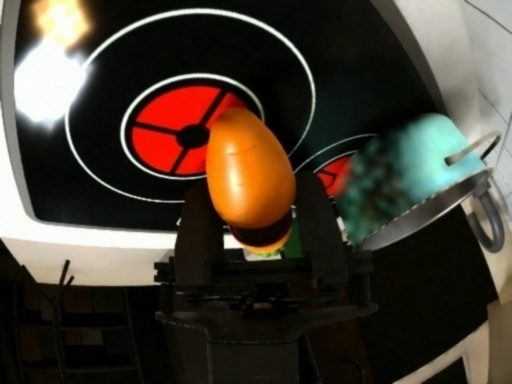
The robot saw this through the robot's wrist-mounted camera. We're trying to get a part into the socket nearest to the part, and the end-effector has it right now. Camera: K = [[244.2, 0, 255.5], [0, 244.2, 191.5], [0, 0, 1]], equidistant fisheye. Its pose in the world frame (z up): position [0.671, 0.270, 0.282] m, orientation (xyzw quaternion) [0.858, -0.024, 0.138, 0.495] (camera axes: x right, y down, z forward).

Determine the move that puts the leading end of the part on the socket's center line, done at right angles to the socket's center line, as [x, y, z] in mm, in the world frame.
[-1.6, -0.5, -2.2]
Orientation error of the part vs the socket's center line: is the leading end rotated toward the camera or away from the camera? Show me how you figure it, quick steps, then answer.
If it were straight, the part would be seen about 24° from end-on
It's seen about 27° from end-on
Its rear end leans 27 - 24 = 3° away from the camera, so its leading end points toward the camera
So: toward
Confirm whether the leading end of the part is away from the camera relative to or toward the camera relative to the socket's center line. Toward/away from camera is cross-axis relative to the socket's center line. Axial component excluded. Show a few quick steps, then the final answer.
Leading end at [260, 211], socket at [259, 216]
Gap along the axis ≈ 9.9 mm
Pushed straight in, it lands at [263, 218]
Its miss has a component of 3.8 px toward the camera
Scale that way ≈ 1.63 px/mm
Offset = 3.8 / 1.63 = 2.3 mm
So: toward
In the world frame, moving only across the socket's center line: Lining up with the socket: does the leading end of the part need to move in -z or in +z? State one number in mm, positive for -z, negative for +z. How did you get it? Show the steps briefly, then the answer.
Move right ≈ -1.6 mm, along [0.96, 0.26, -0.06]
Move away from the camera ≈ 2.3 mm, along [-0.06, -0.03, -1.00]
z: -1.6 × -0.06 + 2.3 × -1.0 = -2.2 mm
So: 2.2
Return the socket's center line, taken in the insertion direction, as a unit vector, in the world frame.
[0.26, -0.97, 0.01]
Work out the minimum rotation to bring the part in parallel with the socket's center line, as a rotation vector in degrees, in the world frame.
[3, 1, 1]
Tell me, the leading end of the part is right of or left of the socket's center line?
right
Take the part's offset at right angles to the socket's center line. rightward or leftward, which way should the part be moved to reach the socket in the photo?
leftward
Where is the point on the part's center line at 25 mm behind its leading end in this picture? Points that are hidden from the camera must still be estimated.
[253, 186]
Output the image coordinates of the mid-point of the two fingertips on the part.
[255, 184]
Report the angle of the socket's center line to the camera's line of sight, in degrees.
23
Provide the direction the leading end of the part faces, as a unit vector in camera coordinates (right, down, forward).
[0.15, 0.51, 0.85]
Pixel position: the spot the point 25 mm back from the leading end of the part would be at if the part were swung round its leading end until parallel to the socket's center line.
[252, 189]
